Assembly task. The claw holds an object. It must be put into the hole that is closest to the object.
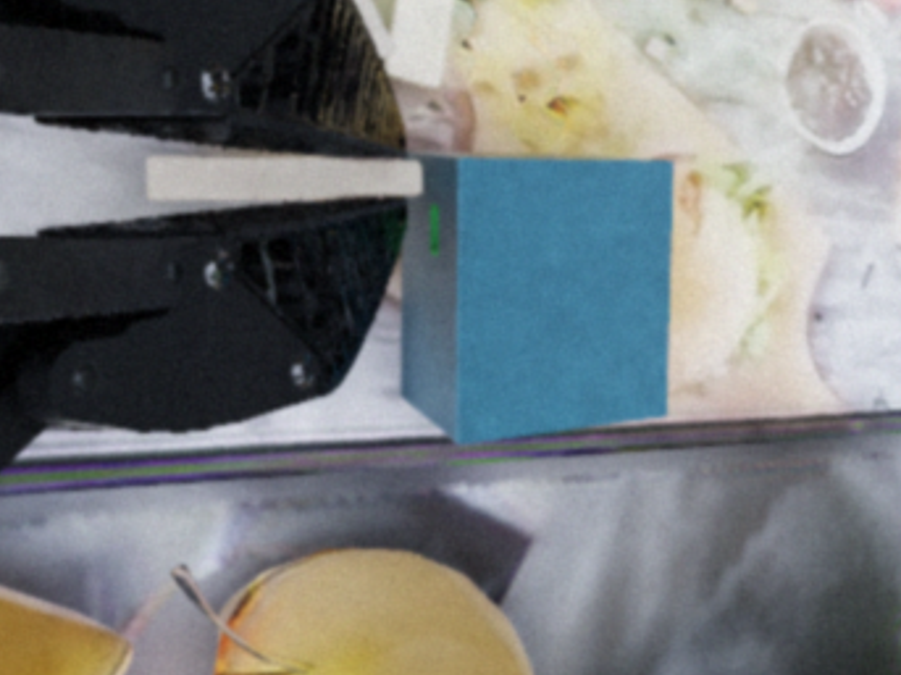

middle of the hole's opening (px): [434, 229]
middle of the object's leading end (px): [420, 178]
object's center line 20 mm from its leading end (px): [309, 178]
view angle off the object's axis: 77.3°
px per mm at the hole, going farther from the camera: 1.6
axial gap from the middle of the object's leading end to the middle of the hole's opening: 1 mm
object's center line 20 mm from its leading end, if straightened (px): [310, 178]
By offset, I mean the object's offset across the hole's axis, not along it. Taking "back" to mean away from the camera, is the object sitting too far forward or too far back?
too far back
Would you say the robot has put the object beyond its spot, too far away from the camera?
Yes
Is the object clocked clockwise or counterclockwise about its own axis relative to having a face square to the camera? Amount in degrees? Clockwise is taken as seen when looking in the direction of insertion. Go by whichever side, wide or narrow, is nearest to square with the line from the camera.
Unclear from this view: probably between 8.0° clockwise and 25.0° counterclockwise. A closer look or another angle would help.
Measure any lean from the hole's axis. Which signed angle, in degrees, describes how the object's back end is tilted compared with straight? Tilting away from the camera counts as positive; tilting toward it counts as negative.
+3.5°
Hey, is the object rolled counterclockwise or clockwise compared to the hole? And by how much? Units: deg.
Hard to tell from this view: somewhere between 7.0° clockwise and 26.0° counterclockwise. I'd look again from closer, or from another side.
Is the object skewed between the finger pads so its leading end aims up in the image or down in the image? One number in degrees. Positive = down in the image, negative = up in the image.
0.1
